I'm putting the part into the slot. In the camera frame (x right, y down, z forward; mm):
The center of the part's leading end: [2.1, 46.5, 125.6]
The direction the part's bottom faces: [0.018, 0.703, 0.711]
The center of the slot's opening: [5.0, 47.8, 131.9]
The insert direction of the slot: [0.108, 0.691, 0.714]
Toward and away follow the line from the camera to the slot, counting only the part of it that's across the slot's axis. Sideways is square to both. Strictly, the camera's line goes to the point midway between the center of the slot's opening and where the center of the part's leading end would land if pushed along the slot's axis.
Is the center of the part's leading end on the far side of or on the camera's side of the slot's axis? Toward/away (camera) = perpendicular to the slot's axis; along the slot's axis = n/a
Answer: Camera's side
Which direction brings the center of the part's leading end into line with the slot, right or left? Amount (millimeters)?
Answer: Right, 2.9 mm
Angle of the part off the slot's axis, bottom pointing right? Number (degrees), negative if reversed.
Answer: -5
